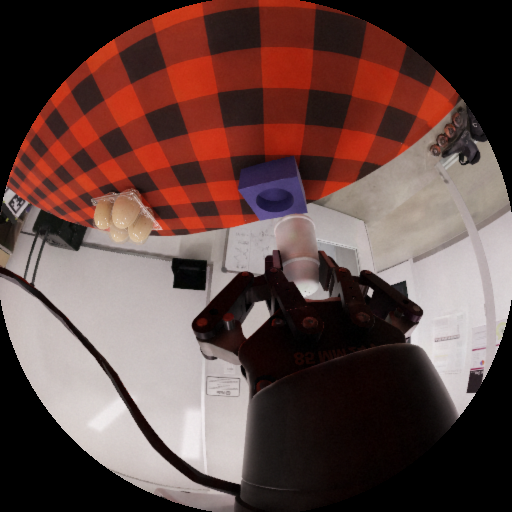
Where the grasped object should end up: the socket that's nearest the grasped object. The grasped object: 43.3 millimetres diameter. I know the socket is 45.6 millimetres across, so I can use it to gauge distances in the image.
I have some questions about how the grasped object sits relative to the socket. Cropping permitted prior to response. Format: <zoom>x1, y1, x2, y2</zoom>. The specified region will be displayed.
<zoom>200, 140, 370, 310</zoom>
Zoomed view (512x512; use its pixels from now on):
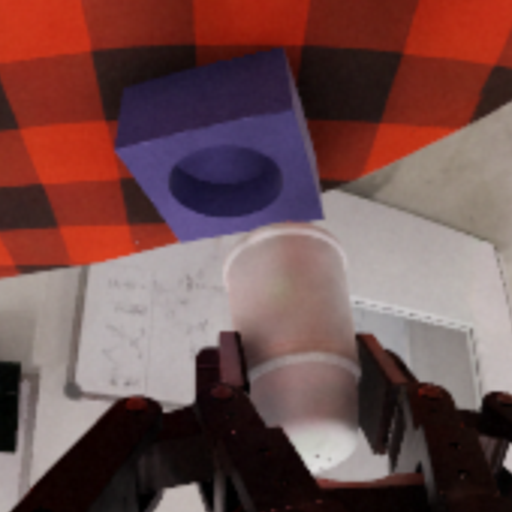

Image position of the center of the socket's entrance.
(225, 184)

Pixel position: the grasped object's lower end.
(284, 265)

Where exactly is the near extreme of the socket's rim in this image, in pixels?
(221, 145)

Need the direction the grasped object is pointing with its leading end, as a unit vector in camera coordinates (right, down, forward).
[0.02, -0.84, 0.55]

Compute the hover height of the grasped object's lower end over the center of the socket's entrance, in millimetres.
40.6 mm

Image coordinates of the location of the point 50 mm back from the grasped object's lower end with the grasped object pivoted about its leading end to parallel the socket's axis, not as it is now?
(291, 404)

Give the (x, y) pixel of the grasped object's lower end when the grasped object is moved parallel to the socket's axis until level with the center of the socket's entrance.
(277, 176)

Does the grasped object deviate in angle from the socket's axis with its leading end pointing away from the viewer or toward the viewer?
Away

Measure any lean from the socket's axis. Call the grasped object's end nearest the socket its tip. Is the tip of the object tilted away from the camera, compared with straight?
Yes

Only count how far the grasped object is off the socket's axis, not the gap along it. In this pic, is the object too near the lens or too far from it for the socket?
Too near

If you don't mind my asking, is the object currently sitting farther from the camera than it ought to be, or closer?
closer

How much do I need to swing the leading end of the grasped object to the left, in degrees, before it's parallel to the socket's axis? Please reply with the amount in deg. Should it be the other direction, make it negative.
-3

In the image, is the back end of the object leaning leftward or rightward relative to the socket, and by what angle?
Rightward, 3°

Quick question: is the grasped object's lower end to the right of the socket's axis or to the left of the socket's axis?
Right

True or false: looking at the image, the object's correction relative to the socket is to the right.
False
